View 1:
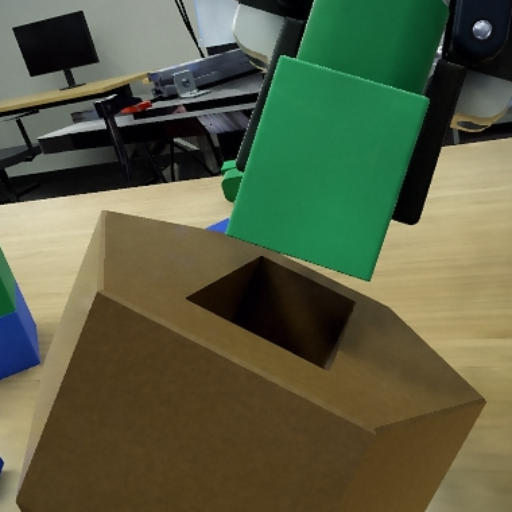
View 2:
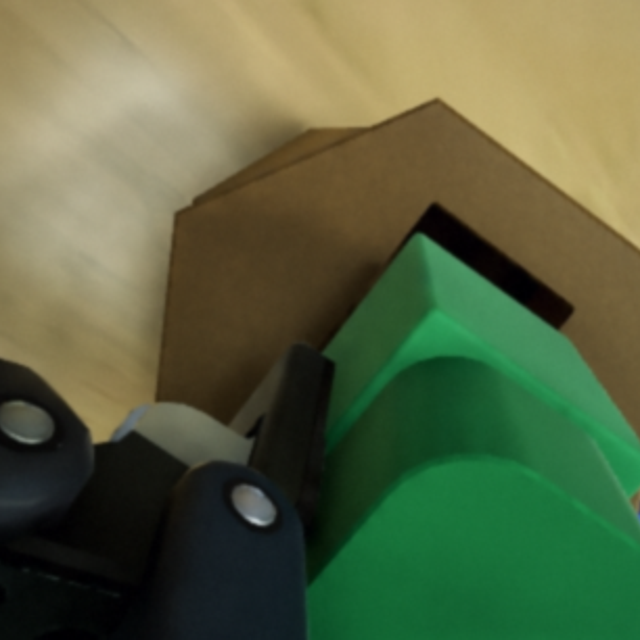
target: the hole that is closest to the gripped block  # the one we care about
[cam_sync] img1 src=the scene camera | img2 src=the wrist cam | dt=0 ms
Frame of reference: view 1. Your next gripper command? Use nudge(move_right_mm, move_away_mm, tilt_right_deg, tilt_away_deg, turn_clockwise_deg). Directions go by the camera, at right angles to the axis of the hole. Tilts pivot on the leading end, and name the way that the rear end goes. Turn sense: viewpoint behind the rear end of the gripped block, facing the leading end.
nudge(-0.4, -4.5, 7, -7, 1)
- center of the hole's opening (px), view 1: [288, 300]
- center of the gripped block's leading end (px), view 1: [311, 253]
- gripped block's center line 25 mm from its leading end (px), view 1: [341, 159]
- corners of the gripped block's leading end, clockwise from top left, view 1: [223, 234], [274, 234], [369, 265], [370, 282]
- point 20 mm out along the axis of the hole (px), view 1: [321, 229]
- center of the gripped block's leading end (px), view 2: [378, 426]
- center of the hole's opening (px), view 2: [396, 386]
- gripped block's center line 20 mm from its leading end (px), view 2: [376, 493]
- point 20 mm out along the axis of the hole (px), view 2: [393, 419]
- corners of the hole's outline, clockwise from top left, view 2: [434, 199], [577, 308], [360, 561], [231, 457]
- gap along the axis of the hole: 12.7 mm
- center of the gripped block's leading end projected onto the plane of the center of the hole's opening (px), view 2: [382, 404]
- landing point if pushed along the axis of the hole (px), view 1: [291, 296]

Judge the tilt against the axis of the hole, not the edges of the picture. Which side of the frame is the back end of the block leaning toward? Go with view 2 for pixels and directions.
Right

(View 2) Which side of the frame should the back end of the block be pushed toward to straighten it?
Left
